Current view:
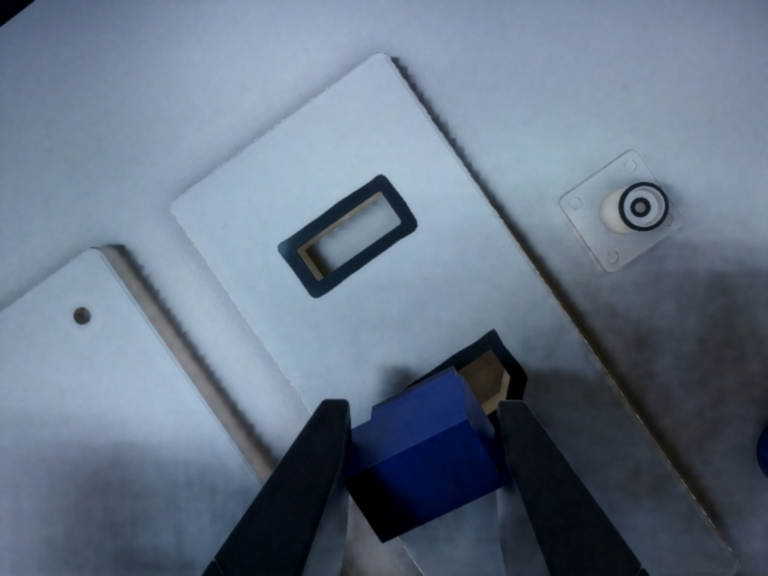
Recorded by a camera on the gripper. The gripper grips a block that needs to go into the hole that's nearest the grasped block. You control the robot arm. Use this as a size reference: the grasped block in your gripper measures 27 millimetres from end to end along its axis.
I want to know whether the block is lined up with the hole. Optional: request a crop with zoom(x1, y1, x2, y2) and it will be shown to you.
zoom(270, 230, 570, 530)
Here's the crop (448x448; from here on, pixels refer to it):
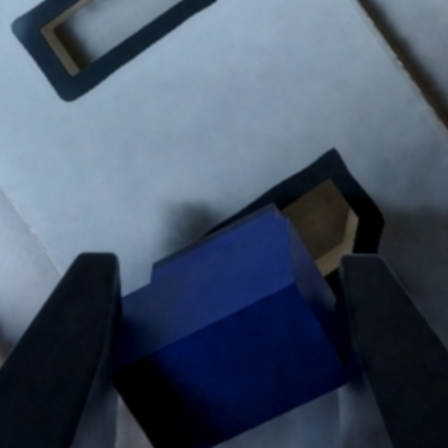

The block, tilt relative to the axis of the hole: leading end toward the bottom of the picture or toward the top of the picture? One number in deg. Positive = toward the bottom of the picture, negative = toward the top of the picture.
-14

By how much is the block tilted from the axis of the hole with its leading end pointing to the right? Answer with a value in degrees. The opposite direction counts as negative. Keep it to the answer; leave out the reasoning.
-1

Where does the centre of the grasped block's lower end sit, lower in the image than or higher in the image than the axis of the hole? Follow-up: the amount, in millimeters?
0.2 mm lower
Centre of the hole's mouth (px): (291, 252)
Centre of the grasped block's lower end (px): (228, 259)
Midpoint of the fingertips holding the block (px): (209, 286)
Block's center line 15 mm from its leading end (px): (228, 319)
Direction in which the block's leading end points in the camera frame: [0.05, -0.28, 0.96]
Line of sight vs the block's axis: 25°

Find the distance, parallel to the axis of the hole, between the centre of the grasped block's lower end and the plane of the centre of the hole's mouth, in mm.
Can't tell exactly from nearly end-on: roughly 0 to 12 mm. A look from the side would settle it.
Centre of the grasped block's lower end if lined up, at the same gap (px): (292, 259)
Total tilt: 14°
